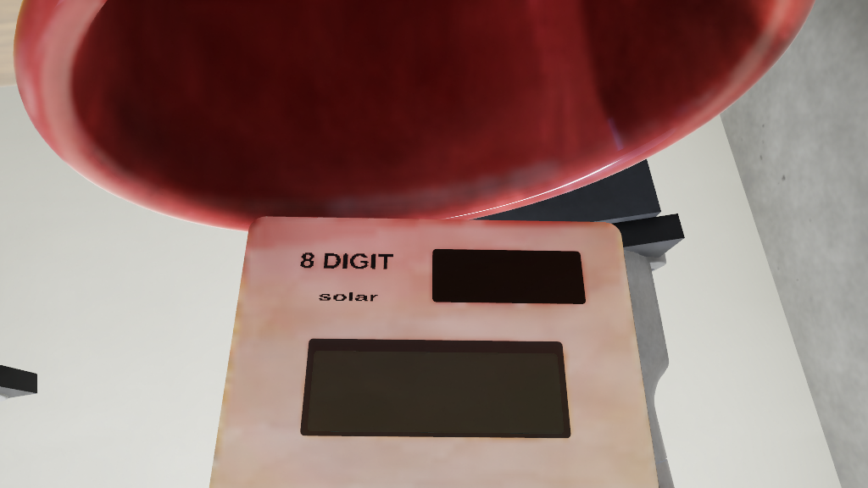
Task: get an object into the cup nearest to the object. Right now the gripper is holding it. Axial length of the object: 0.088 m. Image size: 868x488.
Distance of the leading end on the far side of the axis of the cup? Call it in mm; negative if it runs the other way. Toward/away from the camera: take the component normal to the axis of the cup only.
22.2
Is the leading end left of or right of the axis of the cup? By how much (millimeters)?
Left, 2.1 mm
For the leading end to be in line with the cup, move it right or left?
Right
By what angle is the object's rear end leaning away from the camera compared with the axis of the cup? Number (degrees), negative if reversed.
-15
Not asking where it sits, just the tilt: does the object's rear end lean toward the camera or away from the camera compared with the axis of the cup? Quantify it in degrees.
Toward, 15°
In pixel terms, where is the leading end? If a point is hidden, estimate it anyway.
x=439, y=225
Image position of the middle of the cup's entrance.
x=435, y=119
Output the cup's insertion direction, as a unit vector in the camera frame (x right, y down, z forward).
[-0.17, -0.95, 0.28]
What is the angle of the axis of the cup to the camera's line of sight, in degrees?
64°
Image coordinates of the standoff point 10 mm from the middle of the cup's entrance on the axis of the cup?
x=449, y=193
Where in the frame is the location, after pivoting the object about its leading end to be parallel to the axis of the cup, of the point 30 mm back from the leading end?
x=475, y=424
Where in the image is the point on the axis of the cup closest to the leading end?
x=444, y=169
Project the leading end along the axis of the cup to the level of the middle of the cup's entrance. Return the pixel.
x=432, y=184
